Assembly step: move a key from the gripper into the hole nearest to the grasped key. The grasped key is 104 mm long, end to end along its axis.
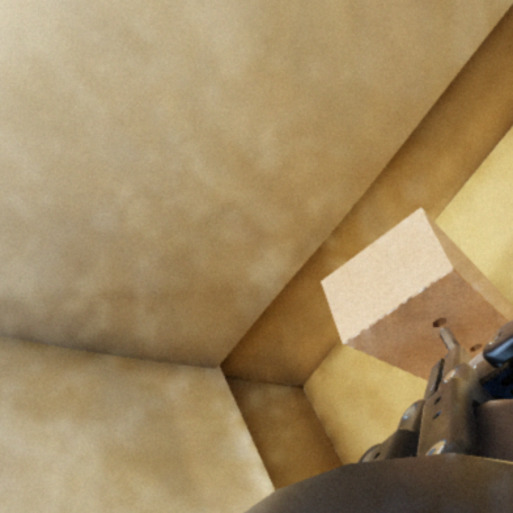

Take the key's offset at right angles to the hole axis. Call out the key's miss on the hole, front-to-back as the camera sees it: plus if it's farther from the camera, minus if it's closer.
+4.4 mm

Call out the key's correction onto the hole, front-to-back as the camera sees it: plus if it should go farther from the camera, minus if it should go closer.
-4.4 mm
